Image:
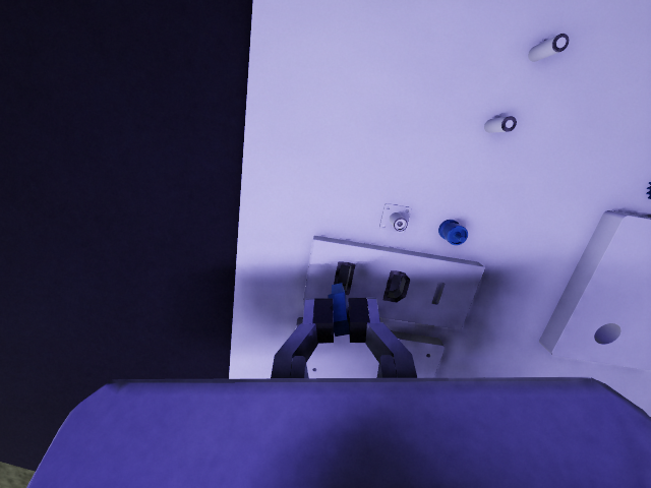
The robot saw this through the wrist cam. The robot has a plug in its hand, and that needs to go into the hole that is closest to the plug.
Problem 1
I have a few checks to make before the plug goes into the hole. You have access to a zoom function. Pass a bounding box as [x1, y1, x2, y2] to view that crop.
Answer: [280, 230, 390, 340]
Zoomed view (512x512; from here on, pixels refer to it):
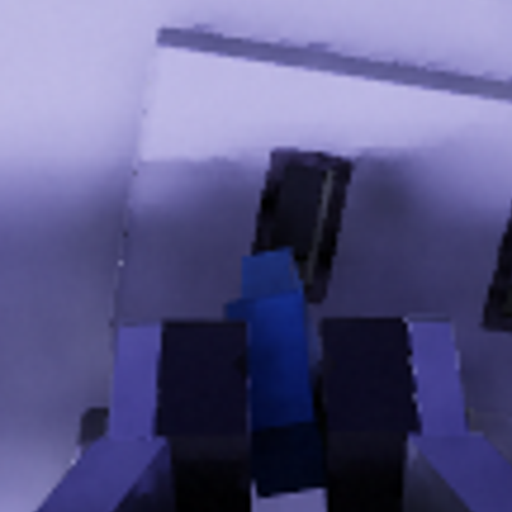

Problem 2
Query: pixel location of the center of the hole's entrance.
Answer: (298, 227)

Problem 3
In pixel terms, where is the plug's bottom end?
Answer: (283, 311)

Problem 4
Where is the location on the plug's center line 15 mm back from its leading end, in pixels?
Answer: (284, 388)

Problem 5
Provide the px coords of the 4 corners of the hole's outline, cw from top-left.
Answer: (284, 162), (336, 170), (310, 289), (261, 281)

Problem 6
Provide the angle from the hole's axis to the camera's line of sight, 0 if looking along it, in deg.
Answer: 27

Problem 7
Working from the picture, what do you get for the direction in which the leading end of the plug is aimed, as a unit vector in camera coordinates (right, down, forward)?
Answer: [0.04, -0.45, 0.89]

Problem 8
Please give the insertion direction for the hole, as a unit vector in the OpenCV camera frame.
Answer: [0.02, -0.34, 0.94]

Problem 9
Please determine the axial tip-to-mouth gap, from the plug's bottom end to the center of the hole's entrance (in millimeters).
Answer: 23.8

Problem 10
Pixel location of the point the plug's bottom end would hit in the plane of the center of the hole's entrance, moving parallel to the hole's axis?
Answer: (278, 227)

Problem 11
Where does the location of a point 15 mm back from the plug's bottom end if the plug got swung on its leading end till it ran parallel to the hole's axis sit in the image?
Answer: (287, 375)

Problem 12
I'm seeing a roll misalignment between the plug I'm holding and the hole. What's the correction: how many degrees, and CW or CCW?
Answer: 24° CW

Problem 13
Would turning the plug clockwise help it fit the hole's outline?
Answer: Yes.

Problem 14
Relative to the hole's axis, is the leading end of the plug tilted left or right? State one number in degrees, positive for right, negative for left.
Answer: 1

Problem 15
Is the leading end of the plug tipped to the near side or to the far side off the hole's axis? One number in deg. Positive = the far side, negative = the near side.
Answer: -7

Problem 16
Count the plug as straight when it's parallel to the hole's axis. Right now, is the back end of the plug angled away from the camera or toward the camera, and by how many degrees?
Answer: Away from the camera, 7 degrees

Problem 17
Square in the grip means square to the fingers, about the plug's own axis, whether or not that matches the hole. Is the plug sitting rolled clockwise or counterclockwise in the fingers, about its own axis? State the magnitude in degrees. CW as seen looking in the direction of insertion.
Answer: 13° counterclockwise

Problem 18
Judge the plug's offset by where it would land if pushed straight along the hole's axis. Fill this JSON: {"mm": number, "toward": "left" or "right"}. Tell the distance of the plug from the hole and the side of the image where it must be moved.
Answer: {"mm": 2.8, "toward": "right"}
